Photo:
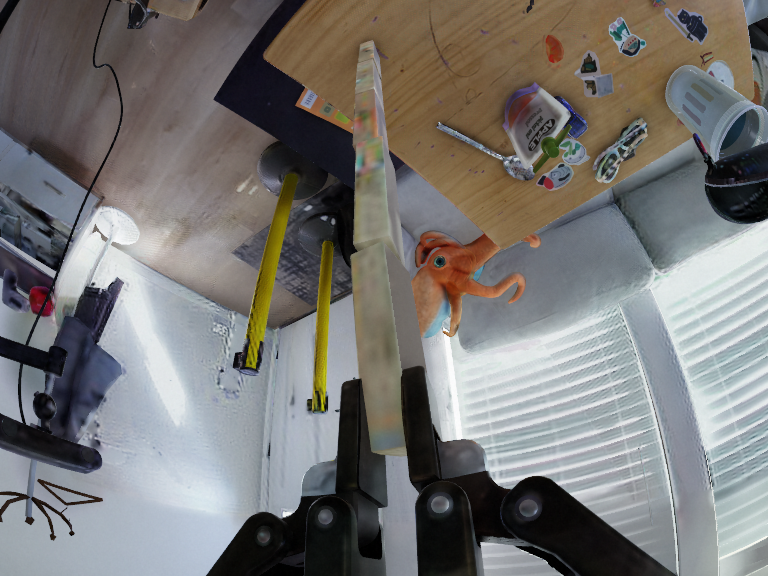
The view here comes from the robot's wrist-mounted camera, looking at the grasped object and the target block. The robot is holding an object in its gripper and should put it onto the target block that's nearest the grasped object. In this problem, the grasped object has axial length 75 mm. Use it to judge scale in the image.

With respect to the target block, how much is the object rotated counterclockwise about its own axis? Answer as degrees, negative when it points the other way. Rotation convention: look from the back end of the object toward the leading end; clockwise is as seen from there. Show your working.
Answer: Across its leading end, its midline runs from (365, 270) to (397, 257)
Matched to the target block, that would run from (364, 268) to (398, 259)
So it's rolled about 10° counterclockwise
Answer: +10
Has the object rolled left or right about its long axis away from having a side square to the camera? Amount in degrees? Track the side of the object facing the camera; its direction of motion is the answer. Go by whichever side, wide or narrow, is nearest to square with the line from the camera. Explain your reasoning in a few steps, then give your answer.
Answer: Across its leading end, its midline runs from (365, 270) to (397, 257)
Square to the camera, that would run from (363, 266) to (399, 261)
So it's rolled about 24° left
Answer: left, 24 degrees
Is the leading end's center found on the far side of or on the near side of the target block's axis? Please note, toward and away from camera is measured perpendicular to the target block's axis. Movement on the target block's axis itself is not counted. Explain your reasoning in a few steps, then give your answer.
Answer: Leading end at (381, 263), target block at (380, 259)
Gap along the axis ≈ 0.9 mm
Pushed straight on, it lands at (381, 262)
Its miss has a component of 3.2 px to the far side
Scale that way ≈ 1.53 px/mm
Offset = 3.2 / 1.53 = 2.1 mm
Answer: far side
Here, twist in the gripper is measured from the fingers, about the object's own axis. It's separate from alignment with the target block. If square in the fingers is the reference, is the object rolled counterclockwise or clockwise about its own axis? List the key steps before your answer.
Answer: Across its leading end, its midline runs from (365, 270) to (397, 257)
Square in the fingers, that would run from (364, 268) to (398, 259)
So it's rolled about 11° counterclockwise
Answer: counterclockwise
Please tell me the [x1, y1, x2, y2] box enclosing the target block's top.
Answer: [352, 234, 406, 279]
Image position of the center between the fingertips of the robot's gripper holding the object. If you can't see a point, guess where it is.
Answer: (390, 390)
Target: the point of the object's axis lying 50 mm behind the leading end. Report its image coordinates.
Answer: (394, 379)
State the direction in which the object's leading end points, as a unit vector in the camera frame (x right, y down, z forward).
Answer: [-0.10, -0.82, 0.57]
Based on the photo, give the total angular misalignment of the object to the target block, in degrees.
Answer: 3 degrees
